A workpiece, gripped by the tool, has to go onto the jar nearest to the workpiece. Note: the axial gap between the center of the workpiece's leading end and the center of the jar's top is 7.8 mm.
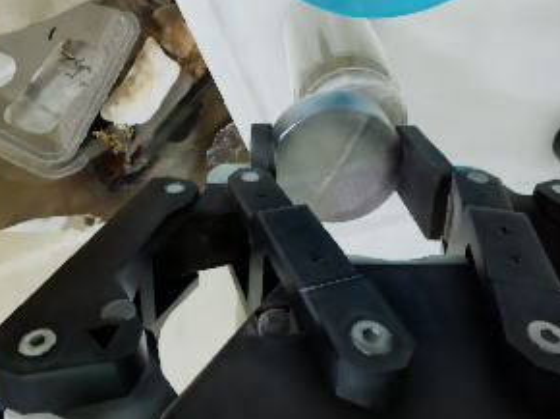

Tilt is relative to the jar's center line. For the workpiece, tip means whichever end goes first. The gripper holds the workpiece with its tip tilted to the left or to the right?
The tip is tilted to the left.
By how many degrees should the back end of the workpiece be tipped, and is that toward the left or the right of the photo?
3°, toward the left.
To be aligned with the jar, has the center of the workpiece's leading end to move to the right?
Yes
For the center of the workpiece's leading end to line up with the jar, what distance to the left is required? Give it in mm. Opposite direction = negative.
-10.5
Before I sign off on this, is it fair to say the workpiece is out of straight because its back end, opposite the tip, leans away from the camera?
No
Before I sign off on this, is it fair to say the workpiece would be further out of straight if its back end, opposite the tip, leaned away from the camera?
No
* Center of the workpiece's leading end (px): [330, 147]
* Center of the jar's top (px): [355, 127]
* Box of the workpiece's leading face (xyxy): [267, 89, 392, 200]
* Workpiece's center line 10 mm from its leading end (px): [334, 162]
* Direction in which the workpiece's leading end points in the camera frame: [-0.02, -0.38, 0.92]
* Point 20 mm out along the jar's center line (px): [366, 163]
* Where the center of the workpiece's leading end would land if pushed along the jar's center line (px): [327, 134]
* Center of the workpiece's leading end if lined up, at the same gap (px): [359, 140]
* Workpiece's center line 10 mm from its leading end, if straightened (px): [334, 166]
